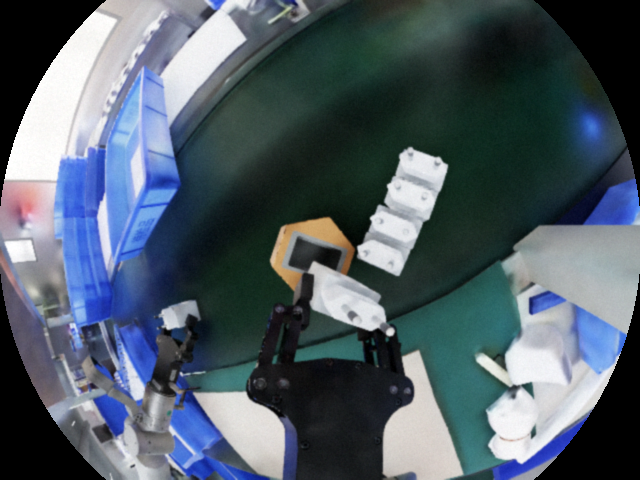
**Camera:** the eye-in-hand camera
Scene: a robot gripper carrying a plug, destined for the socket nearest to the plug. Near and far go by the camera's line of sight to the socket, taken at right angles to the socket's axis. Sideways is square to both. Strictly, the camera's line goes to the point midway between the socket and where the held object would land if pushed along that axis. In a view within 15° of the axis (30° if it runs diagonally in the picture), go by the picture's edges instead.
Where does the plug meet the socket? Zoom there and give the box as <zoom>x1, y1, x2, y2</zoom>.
<zoom>250, 190, 420, 360</zoom>
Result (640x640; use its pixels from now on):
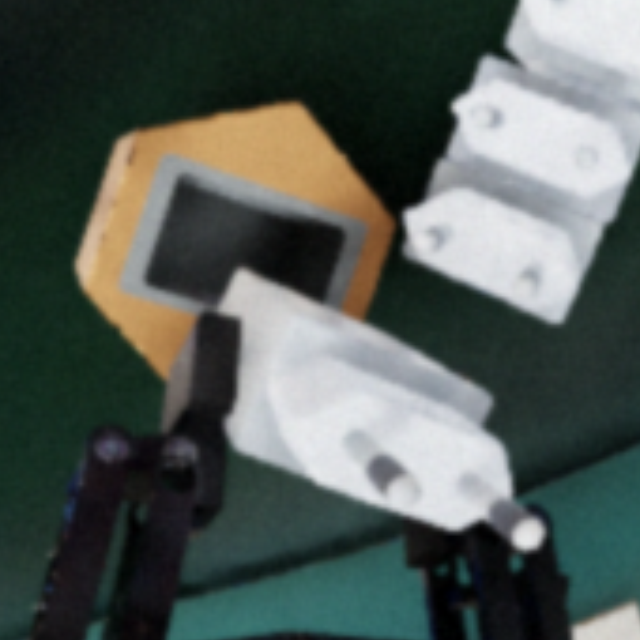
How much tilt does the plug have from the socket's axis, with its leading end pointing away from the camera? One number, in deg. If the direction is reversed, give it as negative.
+2
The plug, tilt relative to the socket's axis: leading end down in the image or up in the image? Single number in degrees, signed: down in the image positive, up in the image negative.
-3
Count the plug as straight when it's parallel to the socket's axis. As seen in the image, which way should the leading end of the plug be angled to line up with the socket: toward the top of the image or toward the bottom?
bottom
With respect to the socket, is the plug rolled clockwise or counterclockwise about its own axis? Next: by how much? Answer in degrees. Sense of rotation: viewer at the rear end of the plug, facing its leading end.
Clockwise, 7°
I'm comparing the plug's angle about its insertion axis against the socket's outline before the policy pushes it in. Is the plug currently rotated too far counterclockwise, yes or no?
No.
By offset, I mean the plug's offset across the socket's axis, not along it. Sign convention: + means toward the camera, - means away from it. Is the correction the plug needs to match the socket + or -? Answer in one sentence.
The correction is +.
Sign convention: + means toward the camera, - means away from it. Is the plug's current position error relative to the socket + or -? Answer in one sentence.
The error is -.
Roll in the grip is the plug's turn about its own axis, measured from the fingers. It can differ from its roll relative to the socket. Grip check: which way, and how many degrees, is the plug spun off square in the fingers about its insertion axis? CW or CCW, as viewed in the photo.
CW 9°
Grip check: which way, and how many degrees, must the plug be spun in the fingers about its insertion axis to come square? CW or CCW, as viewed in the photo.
CCW 9°
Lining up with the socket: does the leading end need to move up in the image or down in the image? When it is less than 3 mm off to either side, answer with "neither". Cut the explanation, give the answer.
Up
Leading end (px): [293, 351]
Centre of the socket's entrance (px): [247, 256]
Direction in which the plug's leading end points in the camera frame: [-0.21, -0.04, 0.98]
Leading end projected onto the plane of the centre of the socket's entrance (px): [286, 347]
